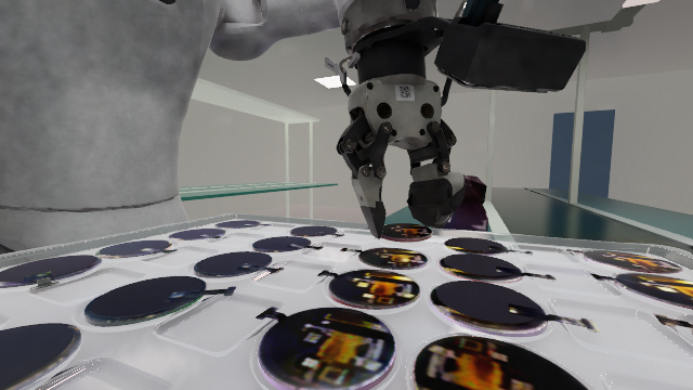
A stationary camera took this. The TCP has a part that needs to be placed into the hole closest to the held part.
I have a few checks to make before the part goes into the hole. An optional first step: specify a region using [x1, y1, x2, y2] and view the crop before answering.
[350, 160, 470, 280]
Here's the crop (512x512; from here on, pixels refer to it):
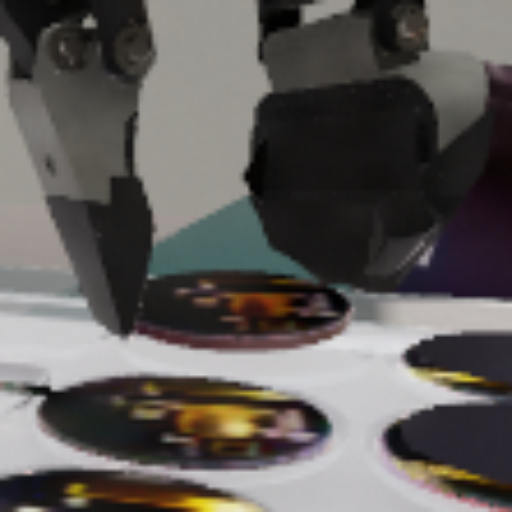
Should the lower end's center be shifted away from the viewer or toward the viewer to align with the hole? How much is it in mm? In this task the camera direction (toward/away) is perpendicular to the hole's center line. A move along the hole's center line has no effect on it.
Hard to tell from this view: somewhere between 7.0 mm toward and 9.0 mm away. I'd look again from closer, or from another side.
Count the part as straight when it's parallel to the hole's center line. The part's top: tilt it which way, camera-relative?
Away from the camera.
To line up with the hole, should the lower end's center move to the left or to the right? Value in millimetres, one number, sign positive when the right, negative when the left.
2.0
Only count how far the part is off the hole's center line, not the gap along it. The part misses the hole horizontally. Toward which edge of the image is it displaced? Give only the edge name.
left
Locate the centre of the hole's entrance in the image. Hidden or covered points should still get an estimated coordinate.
(242, 341)
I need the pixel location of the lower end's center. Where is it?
(232, 315)
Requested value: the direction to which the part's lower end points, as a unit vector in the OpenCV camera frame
[0.04, 0.99, 0.17]
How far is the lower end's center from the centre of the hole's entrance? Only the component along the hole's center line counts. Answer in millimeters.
4.2 mm
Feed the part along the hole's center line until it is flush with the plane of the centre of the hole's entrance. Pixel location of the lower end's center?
(232, 336)
